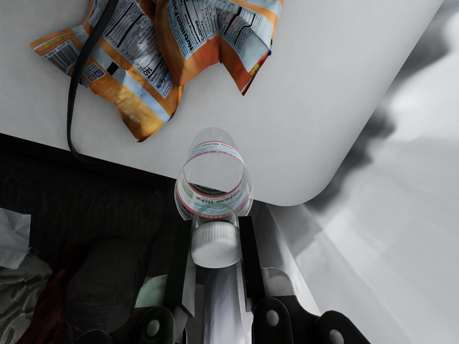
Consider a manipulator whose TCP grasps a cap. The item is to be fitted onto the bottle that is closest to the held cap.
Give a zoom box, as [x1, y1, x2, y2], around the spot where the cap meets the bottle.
[160, 190, 260, 290]
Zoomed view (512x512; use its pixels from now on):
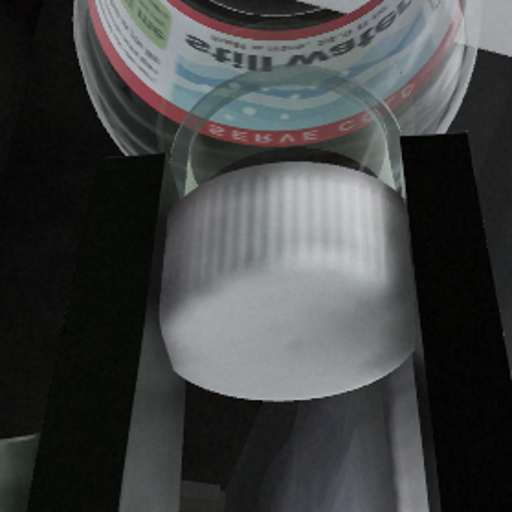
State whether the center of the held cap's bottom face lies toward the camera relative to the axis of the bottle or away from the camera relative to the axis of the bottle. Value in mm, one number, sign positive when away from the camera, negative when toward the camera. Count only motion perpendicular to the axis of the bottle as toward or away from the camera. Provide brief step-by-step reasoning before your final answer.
Leading end at (290, 239), bottle at (289, 170)
Gap along the axis ≈ 11.5 mm
Pushed straight on, it lands at (287, 169)
Its miss has a component of 1.4 px toward the camera
Scale that way ≈ 6.76 px/mm
Offset = 1.4 / 6.76 = 0.2 mm
So: -0.2
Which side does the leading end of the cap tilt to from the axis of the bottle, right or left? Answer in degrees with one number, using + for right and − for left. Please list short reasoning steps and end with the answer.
Leading end at (290, 239)
10 mm back along its center line: (291, 331)
If it were straight, that would be at (293, 315)
The difference has a component of 2.8 px left
At about 10.28 px/mm, that's 2.8 / 10.28 = 0.3 mm
Its back end leans asin(0.3 / 10) = 2° that way, so its leading end points right
So: 2
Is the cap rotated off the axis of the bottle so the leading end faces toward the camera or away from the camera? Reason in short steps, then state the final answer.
Leading end at (290, 239)
10 mm back along its center line: (291, 331)
If it were straight, that would be at (293, 315)
The difference has a component of 19.0 px away from the camera
At about 7.51 px/mm, that's 19.0 / 7.51 = 2.5 mm
Its back end leans asin(2.5 / 10) = 14° that way, so its leading end points toward the camera
So: toward
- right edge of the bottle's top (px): (406, 162)
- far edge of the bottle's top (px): (293, 260)
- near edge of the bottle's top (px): (284, 70)
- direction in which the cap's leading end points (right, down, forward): [-0.07, -0.62, 0.78]
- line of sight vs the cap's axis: 58°
